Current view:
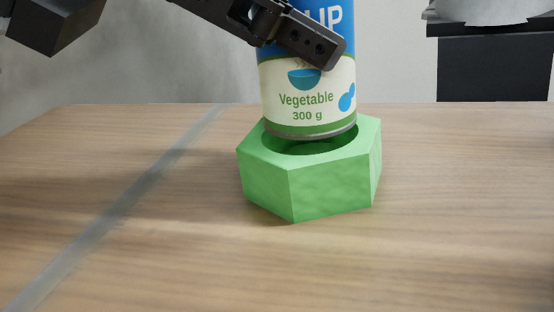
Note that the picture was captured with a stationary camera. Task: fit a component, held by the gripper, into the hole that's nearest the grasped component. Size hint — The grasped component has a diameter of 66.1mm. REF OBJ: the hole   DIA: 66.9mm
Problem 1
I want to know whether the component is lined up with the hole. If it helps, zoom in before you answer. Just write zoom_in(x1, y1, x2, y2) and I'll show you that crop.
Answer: zoom_in(210, 0, 420, 210)
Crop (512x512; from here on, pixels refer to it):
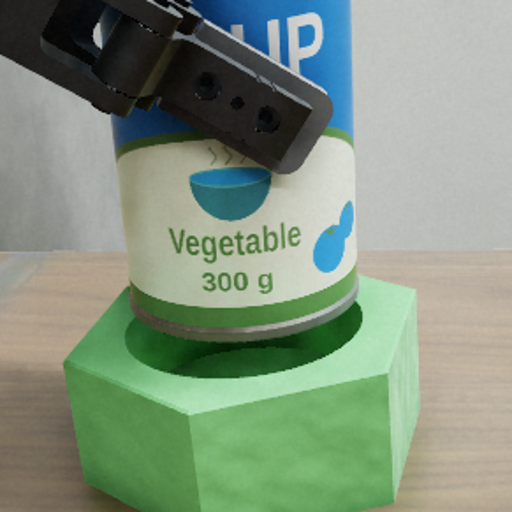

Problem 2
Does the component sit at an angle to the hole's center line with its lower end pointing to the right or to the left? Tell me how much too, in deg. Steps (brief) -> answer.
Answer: Lower end at [243, 292]
50 mm back along its center line: [231, 122]
If it were straight, that would be at [225, 123]
The difference has a component of 6.2 px to the right
At about 3.71 px/mm, that's 6.2 / 3.71 = 1.7 mm
Its upper end leans asin(1.7 / 50) = 2° that way, so its lower end points to the left
Answer: 2° left

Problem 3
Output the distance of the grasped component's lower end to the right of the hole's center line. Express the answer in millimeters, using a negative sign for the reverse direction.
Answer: 1.3

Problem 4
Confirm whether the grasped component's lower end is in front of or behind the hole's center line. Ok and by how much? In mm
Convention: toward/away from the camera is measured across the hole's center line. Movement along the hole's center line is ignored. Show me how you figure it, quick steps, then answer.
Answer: Lower end at [243, 292], hole at [242, 323]
Gap along the axis ≈ 3.7 mm
Pushed straight in, it lands at [244, 304]
Its miss has a component of 18.7 px away from the viewer
Scale that way ≈ 1.42 px/mm
Offset = 18.7 / 1.42 = 13.2 mm
Answer: 13.2 mm behind
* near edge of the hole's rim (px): [247, 377]
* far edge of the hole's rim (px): [237, 278]
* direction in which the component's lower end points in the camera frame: [0.09, 0.89, 0.46]
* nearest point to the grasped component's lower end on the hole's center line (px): [241, 311]
